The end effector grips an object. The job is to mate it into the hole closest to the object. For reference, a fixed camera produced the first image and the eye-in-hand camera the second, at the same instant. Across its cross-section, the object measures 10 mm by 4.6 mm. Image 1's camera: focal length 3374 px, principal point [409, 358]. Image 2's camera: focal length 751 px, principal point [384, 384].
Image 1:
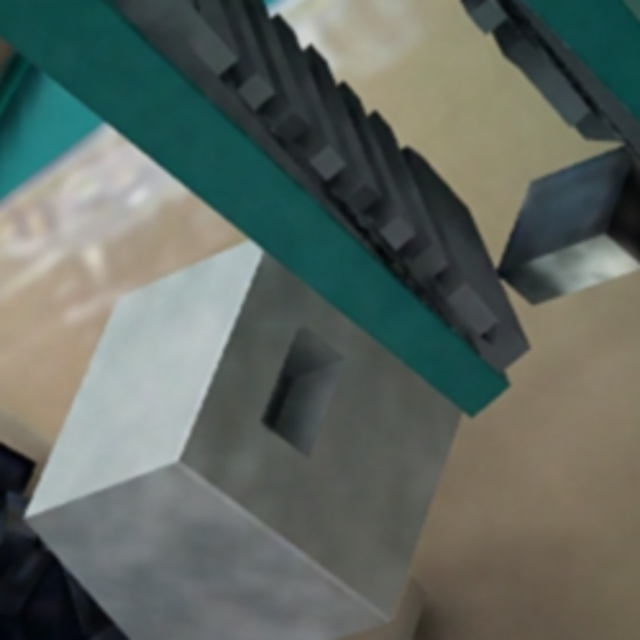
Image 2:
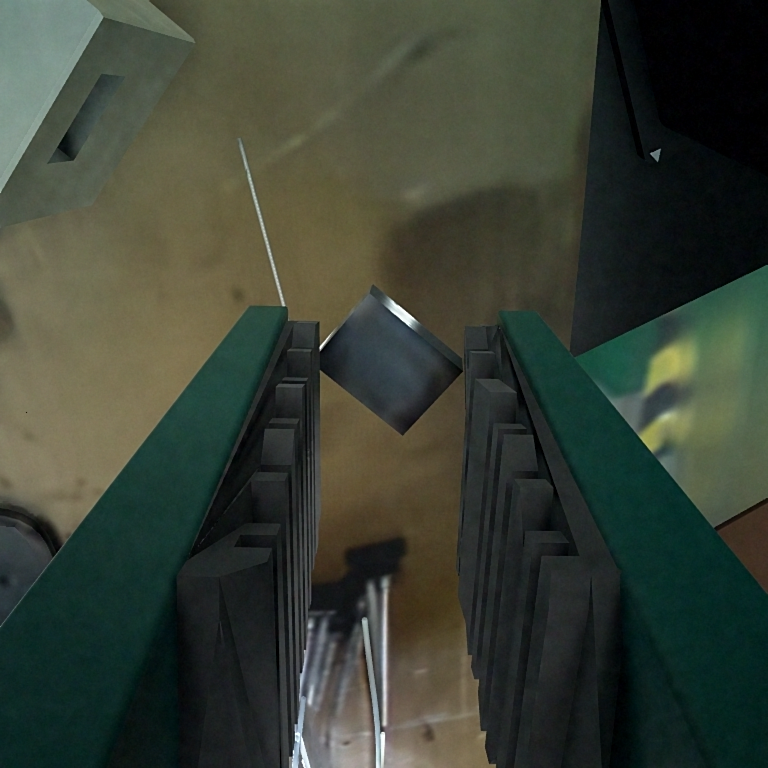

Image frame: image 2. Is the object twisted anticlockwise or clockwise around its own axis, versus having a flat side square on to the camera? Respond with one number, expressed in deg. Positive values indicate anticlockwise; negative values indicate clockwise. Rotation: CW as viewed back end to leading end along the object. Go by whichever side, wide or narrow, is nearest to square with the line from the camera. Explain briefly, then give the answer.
Across its leading end, its midline runs from [313, 356] to [371, 288]
Square to the camera, that would run from [313, 358] to [371, 287]
So it's rolled about 16° anticlockwise
So: +16

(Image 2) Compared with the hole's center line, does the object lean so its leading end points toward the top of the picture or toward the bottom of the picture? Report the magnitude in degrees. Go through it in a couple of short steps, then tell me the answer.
Leading end at [342, 322]
10 mm back along its center line: [412, 380]
If it were straight, that would be at [412, 379]
The difference has a component of 1.0 px toward the bottom of the picture
At about 9.03 px/mm, that's 1.0 / 9.03 = 0.1 mm
Its back end leans asin(0.1 / 10) = 1° that way, so its leading end points toward the top of the picture
So: 1° up

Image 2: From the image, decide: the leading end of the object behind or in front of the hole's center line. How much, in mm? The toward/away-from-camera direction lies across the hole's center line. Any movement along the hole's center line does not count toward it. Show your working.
Image 2: leading end at [342, 322], hole at [86, 119]
Image 1: leading end at [531, 243], hole at [304, 389]
Let g be the gap along the axis, d the offset away from image 2's camera, and s the offset downward in image 2
s ≈ 0.0 mm
In image 2 it looks 31.3 mm out along the axis: 0.94 g + 0.33 d = 31.3
In image 1 it looks -4.7 mm across the axis (down is positive): 0.92 d + 0.39 s = -4.7
Solving: g = 35.1 mm, d = -5.1 mm
So: 5.1 mm in front
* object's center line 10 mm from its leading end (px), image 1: [615, 212]
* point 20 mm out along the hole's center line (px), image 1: [448, 334]
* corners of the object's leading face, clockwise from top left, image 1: [530, 181], [567, 213], [532, 306], [495, 273]
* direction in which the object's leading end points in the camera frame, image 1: [-0.66, 0.23, 0.72]
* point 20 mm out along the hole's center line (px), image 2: [235, 238]
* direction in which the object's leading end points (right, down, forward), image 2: [-0.77, -0.62, -0.17]
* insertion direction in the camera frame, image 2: [-0.78, -0.61, -0.15]
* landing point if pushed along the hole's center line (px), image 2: [72, 107]
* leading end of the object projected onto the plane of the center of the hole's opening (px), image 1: [271, 347]
